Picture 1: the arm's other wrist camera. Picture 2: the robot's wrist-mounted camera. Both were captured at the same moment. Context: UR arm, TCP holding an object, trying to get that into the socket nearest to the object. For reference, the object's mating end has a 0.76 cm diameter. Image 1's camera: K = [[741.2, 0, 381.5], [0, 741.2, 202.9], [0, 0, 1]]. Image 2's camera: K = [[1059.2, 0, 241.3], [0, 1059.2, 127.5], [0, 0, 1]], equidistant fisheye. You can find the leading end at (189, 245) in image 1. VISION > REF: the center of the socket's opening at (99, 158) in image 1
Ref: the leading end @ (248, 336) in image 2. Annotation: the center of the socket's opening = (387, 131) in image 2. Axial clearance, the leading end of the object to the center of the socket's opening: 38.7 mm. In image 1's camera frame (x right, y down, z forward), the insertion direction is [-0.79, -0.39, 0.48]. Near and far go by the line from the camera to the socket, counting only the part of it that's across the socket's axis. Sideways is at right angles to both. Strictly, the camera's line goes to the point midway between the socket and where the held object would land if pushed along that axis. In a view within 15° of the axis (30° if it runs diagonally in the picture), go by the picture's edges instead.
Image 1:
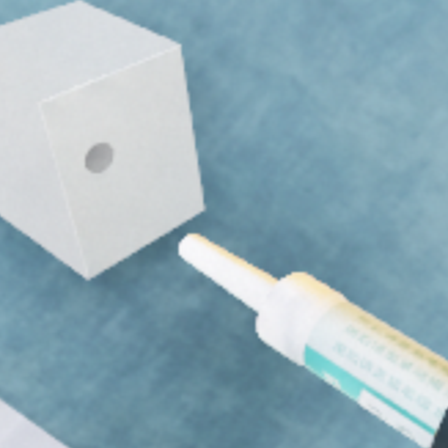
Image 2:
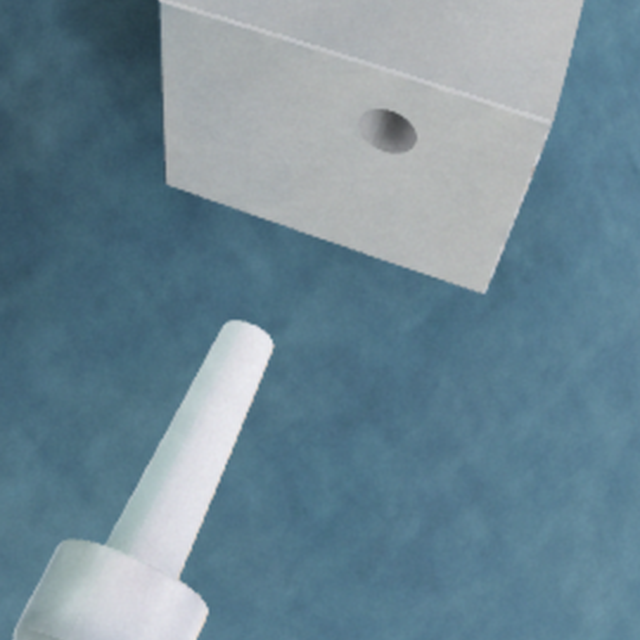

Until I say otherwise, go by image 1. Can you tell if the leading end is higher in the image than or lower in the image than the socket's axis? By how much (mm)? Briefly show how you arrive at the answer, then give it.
Leading end at (189, 245), socket at (99, 158)
Gap along the axis ≈ 38.7 mm
Pushed straight in, it lands at (86, 181)
Its miss has a component of 26.7 px down in the image
Scale that way ≈ 4.06 px/mm
Offset = 26.7 / 4.06 = 6.6 mm
Answer: 6.6 mm lower
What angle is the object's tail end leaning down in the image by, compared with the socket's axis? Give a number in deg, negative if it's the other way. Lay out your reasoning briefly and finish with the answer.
Leading end at (189, 245)
50 mm back along its center line: (359, 354)
If it were straight, that would be at (361, 353)
The difference has a component of 1.9 px down in the image
At about 5.31 px/mm, that's 1.9 / 5.31 = 0.4 mm
Its tail end leans asin(0.4 / 50) = 0° that way
Answer: 0
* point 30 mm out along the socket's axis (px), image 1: (178, 204)
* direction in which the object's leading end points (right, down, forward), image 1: [-0.78, -0.39, 0.50]
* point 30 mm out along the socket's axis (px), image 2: (311, 310)
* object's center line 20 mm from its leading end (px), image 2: (174, 492)
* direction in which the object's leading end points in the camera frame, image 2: [0.37, -0.69, 0.62]
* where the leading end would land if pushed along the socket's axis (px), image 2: (359, 97)
